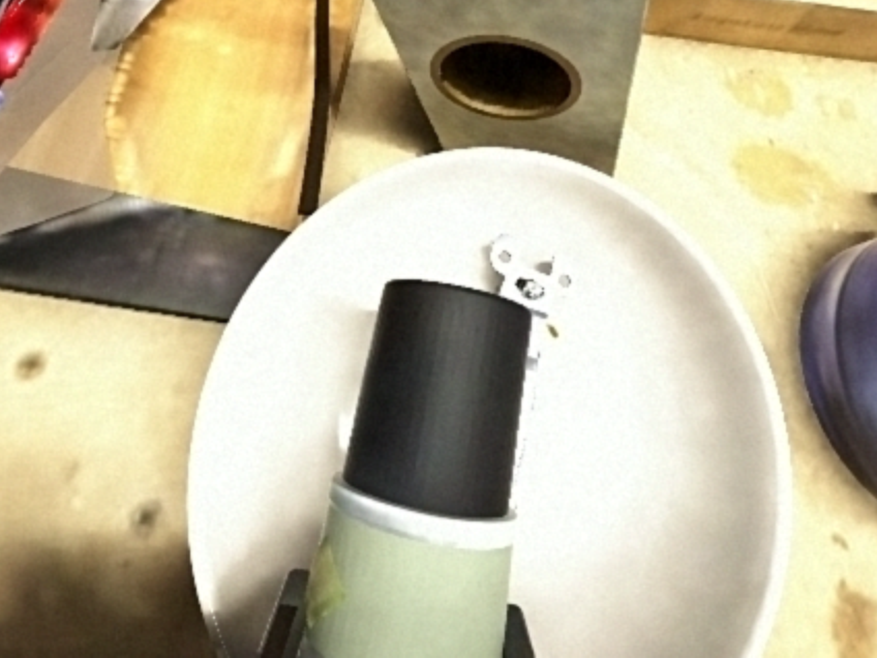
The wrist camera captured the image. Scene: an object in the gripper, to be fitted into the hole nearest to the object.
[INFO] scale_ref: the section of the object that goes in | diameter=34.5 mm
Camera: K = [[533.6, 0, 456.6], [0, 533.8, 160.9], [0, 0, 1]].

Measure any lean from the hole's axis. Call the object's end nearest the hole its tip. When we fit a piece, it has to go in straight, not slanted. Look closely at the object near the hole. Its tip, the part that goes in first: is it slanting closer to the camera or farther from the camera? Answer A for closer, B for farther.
A
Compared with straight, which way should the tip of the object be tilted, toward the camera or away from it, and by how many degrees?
Away from the camera, 2°
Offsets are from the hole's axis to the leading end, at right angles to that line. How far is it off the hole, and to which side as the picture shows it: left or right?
2.3 mm to the left
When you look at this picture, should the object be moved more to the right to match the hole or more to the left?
right
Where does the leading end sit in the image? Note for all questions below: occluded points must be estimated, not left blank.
(458,293)
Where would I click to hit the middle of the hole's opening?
(504,82)
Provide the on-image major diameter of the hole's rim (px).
132
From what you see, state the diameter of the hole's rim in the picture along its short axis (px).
72
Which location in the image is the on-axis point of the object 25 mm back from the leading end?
(437,414)
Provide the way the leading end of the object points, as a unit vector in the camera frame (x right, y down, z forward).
[0.18, -0.92, 0.34]
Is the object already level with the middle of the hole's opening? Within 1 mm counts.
no
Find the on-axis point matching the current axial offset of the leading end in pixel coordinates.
(468,295)
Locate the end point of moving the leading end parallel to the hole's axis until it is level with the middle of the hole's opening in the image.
(495,80)
